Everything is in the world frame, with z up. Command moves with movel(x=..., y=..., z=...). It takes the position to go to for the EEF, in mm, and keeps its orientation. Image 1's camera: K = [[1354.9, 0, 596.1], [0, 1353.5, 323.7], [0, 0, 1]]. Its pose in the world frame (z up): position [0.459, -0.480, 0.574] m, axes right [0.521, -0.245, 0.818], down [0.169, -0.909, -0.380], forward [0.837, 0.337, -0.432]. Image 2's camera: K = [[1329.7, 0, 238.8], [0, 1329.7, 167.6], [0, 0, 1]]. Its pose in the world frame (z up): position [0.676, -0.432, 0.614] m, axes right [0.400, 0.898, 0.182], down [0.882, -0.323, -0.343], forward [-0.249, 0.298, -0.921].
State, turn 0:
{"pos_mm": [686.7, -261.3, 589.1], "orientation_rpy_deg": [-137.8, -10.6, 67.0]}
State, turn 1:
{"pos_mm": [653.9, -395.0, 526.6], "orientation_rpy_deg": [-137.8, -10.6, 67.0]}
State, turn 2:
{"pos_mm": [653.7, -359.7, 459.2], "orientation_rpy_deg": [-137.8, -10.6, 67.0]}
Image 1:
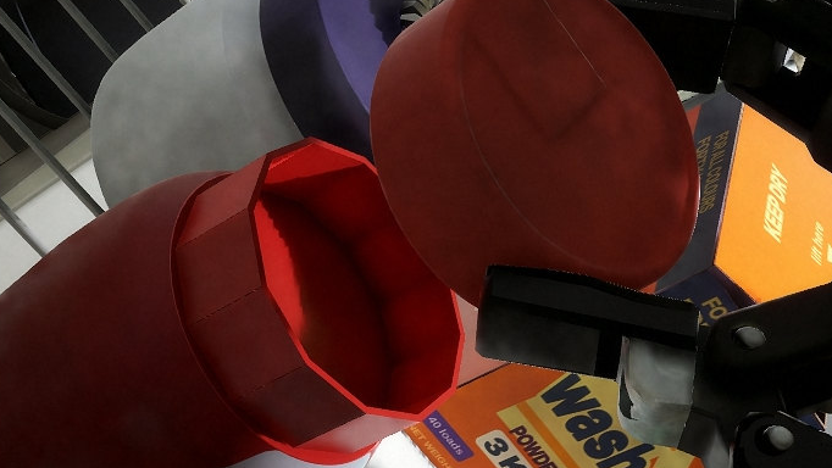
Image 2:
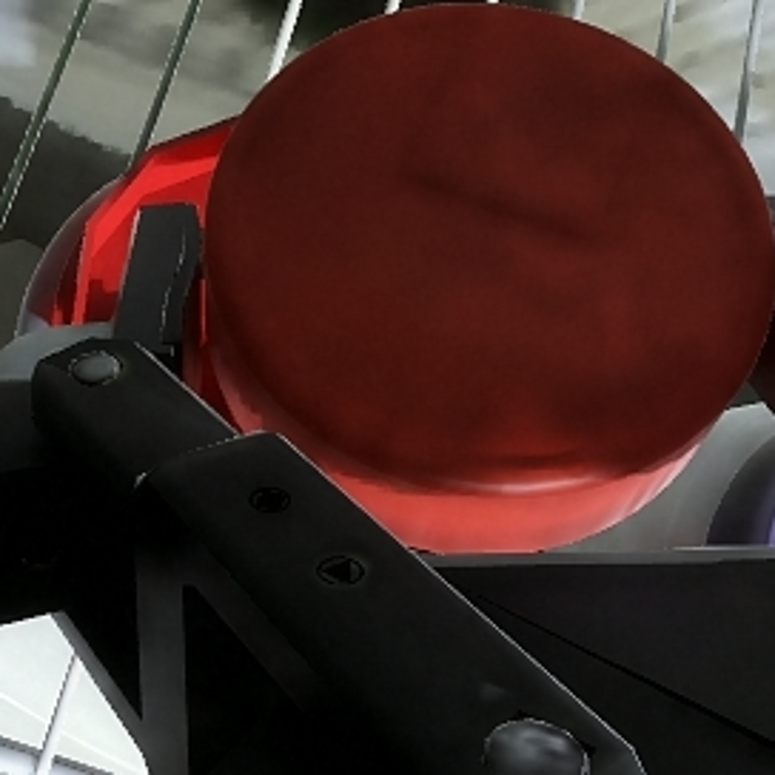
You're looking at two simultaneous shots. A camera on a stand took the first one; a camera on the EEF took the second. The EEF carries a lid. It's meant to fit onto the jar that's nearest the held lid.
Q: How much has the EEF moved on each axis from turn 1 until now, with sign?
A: [-0.2, 35.3, -67.4]
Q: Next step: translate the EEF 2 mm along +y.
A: movel(x=653.7, y=-357.7, z=459.2)
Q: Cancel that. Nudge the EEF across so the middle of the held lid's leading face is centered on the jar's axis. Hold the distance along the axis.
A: movel(x=640.2, y=-373.3, z=459.2)
